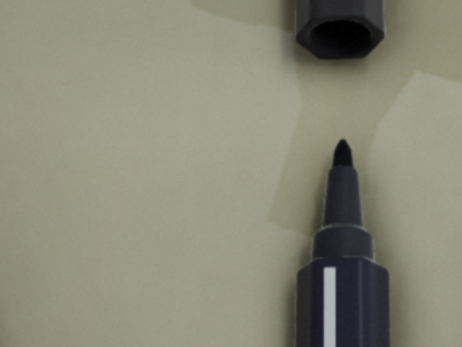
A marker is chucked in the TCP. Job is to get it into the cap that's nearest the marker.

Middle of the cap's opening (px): (340, 38)
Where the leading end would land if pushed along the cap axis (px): (341, 49)
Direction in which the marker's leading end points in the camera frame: [0.00, -0.92, 0.38]
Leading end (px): (342, 139)
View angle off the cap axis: 56.6 degrees
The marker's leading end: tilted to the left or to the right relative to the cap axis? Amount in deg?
Right, 1.0 degrees
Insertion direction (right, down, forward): [-0.02, -0.92, 0.38]
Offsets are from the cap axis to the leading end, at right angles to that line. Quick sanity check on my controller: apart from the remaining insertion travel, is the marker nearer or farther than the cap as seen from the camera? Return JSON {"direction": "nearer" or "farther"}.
{"direction": "farther"}
